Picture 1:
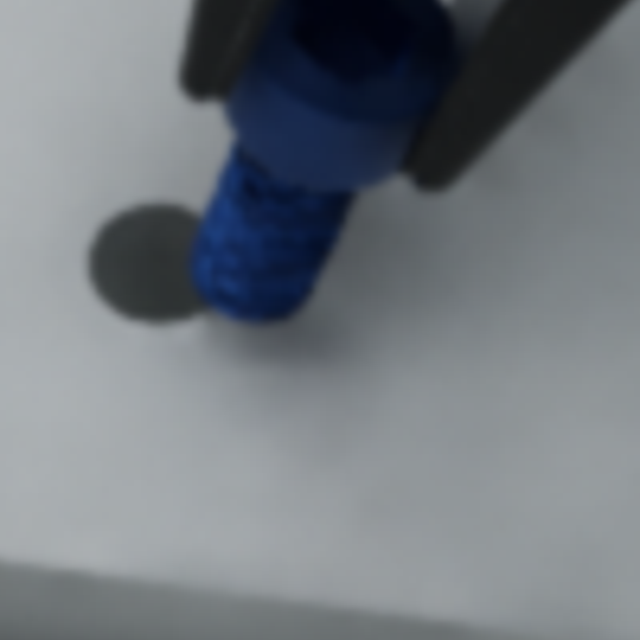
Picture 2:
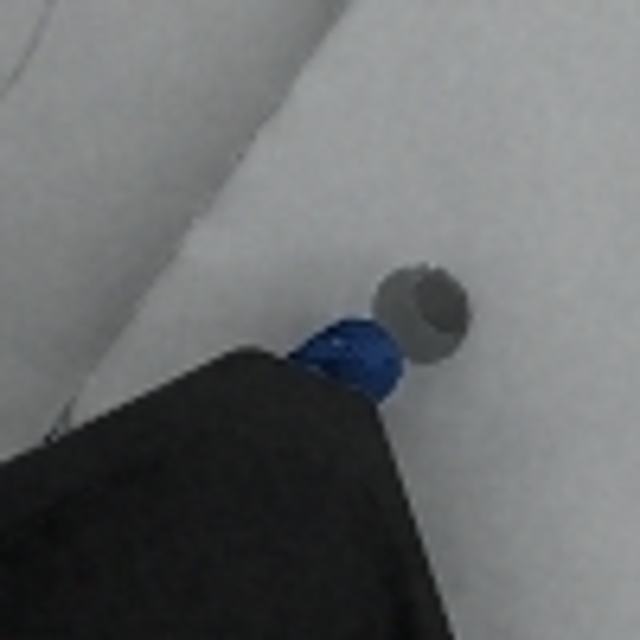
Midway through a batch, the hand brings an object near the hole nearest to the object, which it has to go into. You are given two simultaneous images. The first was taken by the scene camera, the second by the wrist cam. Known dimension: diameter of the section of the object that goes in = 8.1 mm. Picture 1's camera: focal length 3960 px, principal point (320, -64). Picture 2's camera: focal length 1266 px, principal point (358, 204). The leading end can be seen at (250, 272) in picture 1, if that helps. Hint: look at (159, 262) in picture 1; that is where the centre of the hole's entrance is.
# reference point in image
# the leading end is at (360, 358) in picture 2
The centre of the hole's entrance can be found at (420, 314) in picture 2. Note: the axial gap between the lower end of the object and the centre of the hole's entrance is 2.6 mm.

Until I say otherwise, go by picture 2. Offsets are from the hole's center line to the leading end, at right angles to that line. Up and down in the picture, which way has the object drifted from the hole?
Down

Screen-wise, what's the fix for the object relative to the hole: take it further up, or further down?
Take it further up on the screen.

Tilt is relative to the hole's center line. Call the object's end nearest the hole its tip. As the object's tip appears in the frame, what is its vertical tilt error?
Tip tilted up

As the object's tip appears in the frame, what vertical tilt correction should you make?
Tip tilted down
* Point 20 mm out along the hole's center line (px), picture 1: (164, 82)
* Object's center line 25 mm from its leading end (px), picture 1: (341, 60)
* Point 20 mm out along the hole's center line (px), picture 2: (352, 357)
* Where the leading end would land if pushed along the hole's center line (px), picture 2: (369, 353)
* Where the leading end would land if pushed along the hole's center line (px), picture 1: (249, 295)
